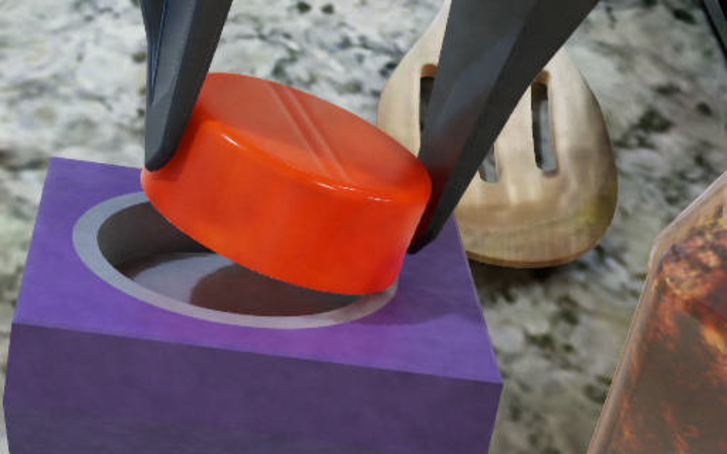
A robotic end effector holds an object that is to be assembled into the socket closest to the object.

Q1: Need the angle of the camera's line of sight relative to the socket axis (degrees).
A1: 67°

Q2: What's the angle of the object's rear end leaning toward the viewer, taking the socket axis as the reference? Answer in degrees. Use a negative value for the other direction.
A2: -2

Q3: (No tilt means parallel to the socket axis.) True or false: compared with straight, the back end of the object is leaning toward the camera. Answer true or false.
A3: false

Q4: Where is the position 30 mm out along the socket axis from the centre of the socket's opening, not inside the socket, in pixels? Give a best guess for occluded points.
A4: [259, 118]

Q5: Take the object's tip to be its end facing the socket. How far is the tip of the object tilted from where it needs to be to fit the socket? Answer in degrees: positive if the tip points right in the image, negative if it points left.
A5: -12°

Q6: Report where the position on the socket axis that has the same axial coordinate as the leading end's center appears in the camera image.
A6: [242, 224]

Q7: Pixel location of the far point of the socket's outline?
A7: [246, 202]

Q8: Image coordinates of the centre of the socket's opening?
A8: [237, 253]

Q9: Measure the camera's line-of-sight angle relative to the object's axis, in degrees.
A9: 70°

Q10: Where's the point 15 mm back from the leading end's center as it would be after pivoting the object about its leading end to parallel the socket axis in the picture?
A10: [281, 157]

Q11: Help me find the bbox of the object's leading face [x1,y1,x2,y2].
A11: [139, 159, 396, 295]

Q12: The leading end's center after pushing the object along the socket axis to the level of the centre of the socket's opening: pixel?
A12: [265, 253]

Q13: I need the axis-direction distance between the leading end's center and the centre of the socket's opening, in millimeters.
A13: 7 mm

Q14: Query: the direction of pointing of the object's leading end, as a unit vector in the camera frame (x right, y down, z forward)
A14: [-0.38, 0.87, 0.32]

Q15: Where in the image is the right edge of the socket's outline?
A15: [375, 276]

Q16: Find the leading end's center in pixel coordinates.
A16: [270, 224]

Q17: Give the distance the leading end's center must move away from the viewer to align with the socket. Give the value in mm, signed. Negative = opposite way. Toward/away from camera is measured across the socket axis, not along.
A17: -2

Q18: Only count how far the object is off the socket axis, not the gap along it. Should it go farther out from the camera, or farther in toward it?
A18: Farther in toward the camera, 2 mm.
